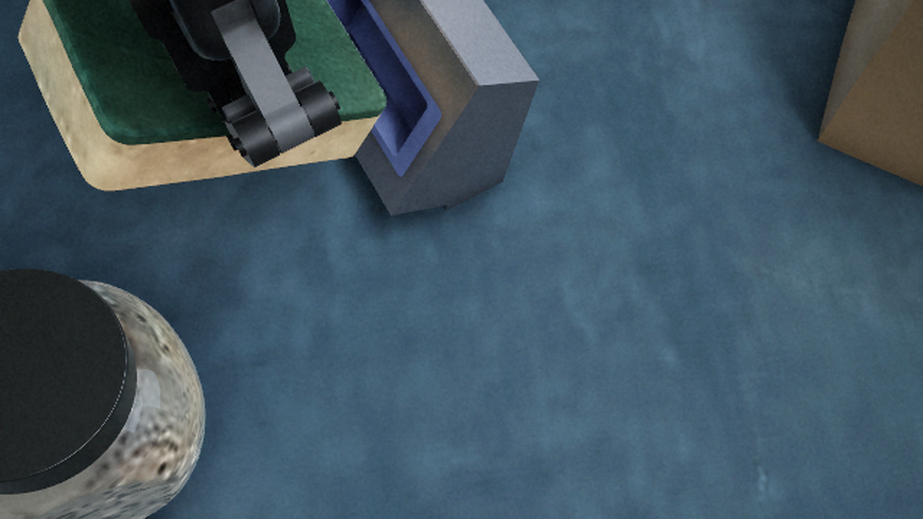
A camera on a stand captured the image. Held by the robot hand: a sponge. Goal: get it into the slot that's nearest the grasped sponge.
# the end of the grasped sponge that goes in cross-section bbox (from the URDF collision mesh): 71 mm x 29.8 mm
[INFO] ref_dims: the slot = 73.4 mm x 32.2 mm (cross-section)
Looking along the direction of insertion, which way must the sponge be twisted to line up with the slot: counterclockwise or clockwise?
counterclockwise
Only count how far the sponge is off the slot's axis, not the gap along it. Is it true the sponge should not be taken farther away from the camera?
No
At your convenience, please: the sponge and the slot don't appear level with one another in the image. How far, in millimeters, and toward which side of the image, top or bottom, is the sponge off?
Toward the top, 1.4 mm
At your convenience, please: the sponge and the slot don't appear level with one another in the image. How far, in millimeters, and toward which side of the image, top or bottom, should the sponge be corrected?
Toward the bottom, 1.4 mm
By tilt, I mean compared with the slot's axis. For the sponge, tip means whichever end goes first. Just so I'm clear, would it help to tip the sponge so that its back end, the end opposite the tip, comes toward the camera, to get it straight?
No
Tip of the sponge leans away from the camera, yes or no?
Yes
